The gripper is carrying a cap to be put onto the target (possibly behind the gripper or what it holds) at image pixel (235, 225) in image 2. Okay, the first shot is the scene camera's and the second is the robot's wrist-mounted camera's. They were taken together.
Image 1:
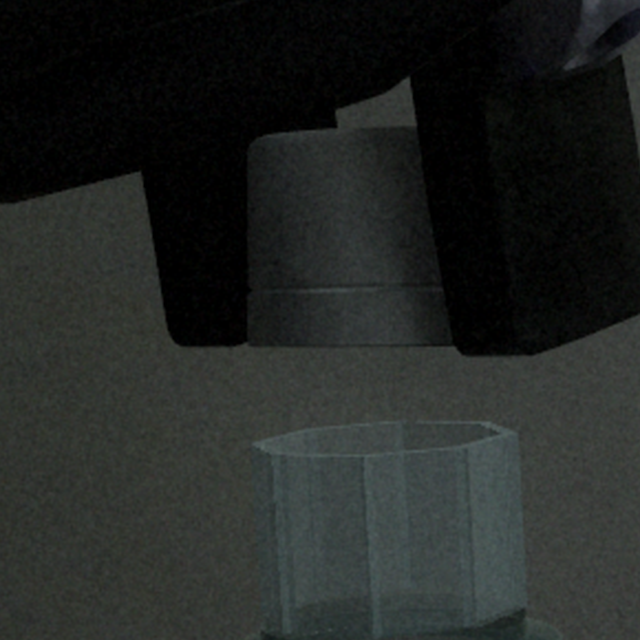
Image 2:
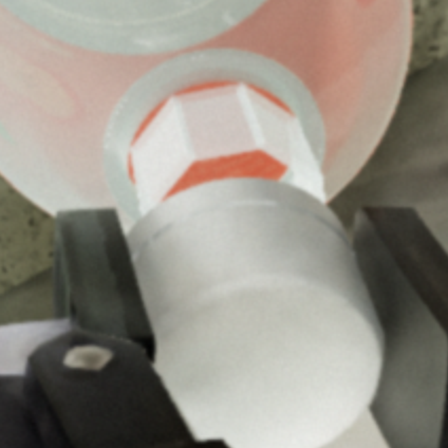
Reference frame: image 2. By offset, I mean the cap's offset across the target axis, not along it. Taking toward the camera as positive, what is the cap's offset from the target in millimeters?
-2 mm

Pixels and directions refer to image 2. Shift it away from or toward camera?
Toward

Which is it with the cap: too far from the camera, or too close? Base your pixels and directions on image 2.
Too far from the camera, 2 mm.

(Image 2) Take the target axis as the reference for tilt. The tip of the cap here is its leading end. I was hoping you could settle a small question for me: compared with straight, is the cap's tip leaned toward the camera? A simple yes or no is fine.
Yes

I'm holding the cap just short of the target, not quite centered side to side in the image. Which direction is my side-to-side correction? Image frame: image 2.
Rightward.

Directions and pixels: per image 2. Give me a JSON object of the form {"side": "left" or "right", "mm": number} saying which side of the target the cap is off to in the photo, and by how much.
{"side": "left", "mm": 2}

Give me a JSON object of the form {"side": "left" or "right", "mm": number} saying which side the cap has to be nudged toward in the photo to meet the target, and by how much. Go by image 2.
{"side": "right", "mm": 2}
